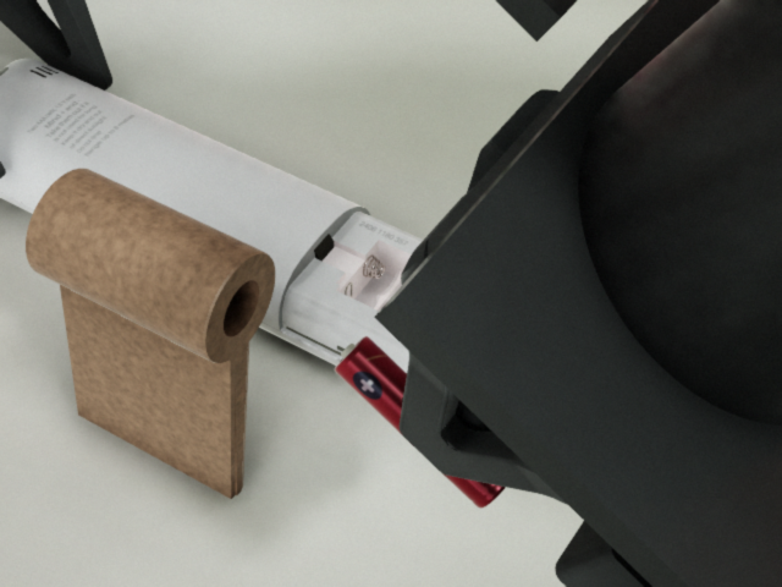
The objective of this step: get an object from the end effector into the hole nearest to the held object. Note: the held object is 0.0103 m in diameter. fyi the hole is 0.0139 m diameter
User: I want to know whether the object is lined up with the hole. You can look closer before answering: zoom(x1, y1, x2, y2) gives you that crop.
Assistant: zoom(180, 150, 490, 460)
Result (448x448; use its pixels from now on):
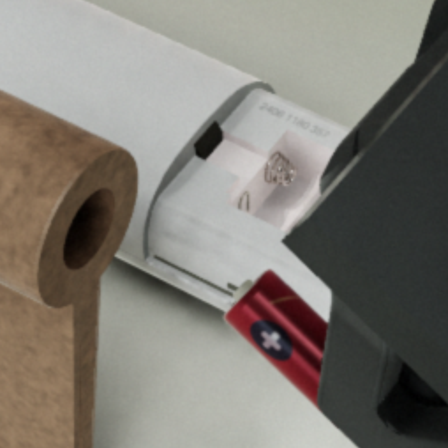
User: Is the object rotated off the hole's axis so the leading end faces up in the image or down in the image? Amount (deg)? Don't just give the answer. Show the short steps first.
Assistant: Leading end at (239, 286)
10 mm back along its center line: (289, 334)
If it were straight, that would be at (298, 315)
The difference has a component of 20.8 px down in the image
At about 6.92 px/mm, that's 20.8 / 6.92 = 3.0 mm
Its tail end leans asin(3.0 / 10) = 17° that way, so its leading end points up in the image
So: up, 17°
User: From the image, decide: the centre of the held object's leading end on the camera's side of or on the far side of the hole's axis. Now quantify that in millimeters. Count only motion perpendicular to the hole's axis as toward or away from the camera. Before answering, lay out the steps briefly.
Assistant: Leading end at (239, 286), hole at (89, 229)
Gap along the axis ≈ 29.4 mm
Pushed straight in, it lands at (75, 206)
Its miss has a component of 22.7 px towards the camera
Scale that way ≈ 2.78 px/mm
Offset = 22.7 / 2.78 = 8.2 mm
So: camera's side, 8.2 mm
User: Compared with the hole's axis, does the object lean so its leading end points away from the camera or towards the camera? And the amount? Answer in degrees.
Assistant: towards, 22°
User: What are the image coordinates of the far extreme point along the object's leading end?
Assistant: (241, 283)
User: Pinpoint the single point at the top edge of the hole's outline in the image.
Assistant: (109, 188)
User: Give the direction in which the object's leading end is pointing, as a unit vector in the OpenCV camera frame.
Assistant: [-0.72, -0.69, -0.04]
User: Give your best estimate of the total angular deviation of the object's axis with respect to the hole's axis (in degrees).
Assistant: 28°
